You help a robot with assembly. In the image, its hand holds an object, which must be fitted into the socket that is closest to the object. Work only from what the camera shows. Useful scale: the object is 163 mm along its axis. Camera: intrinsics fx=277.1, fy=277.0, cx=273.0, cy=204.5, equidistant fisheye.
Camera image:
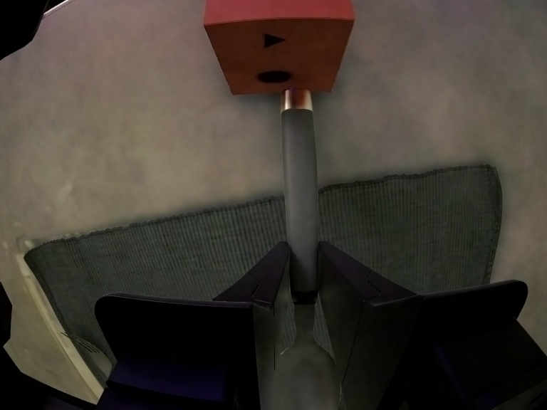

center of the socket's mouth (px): [274, 77]
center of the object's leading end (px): [295, 92]
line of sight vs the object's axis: 55°
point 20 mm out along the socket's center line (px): [275, 113]
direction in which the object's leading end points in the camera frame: [-0.02, -0.98, 0.21]
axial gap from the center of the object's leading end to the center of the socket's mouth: 9.4 mm
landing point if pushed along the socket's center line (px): [294, 76]
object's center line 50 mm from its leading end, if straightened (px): [300, 195]
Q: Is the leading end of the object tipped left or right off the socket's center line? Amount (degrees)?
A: 0°
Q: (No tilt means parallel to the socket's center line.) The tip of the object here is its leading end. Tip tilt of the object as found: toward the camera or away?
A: As found, the tip is tilted 8° away from the camera.
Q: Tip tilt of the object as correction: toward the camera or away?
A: As correction, the tip should be tilted 8° toward the camera.
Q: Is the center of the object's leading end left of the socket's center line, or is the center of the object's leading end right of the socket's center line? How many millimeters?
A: right, 10.0 mm
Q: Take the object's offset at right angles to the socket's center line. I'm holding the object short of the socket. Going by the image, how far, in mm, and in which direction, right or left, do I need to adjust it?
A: 10.0 mm, left
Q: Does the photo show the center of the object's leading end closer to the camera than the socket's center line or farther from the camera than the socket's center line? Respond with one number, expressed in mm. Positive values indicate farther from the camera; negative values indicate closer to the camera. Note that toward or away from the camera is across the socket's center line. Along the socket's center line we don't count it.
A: -0.4
